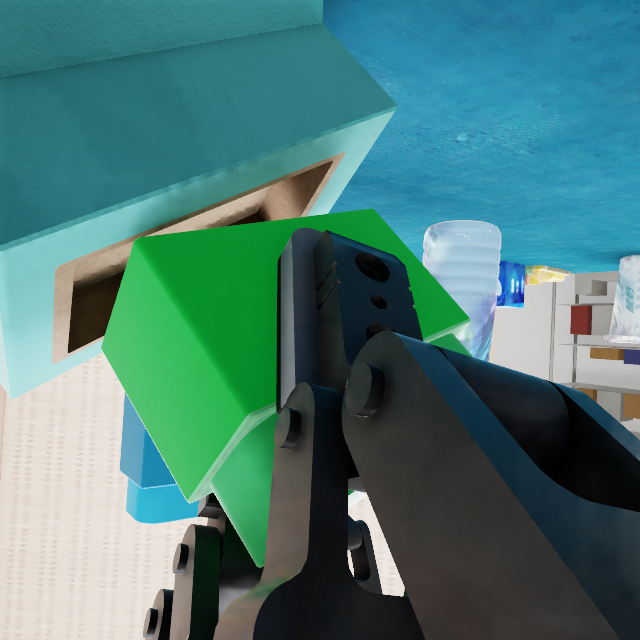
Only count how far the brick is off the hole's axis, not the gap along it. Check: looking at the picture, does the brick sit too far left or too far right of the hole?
Too far right

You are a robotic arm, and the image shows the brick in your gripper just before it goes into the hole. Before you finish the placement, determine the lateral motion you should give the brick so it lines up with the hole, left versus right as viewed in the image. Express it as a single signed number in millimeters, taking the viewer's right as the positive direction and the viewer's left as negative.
-5 mm

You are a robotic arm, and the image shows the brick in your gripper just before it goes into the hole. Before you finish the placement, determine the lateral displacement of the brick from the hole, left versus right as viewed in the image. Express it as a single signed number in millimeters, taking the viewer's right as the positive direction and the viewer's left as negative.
+5 mm

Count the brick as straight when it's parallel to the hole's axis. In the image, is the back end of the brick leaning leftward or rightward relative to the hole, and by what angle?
Leftward, 3°

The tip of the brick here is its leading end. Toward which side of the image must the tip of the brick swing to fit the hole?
Left

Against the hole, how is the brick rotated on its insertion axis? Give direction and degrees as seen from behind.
Clockwise 10°

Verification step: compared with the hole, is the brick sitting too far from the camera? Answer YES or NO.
NO

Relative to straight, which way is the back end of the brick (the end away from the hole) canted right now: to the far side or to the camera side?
Camera side
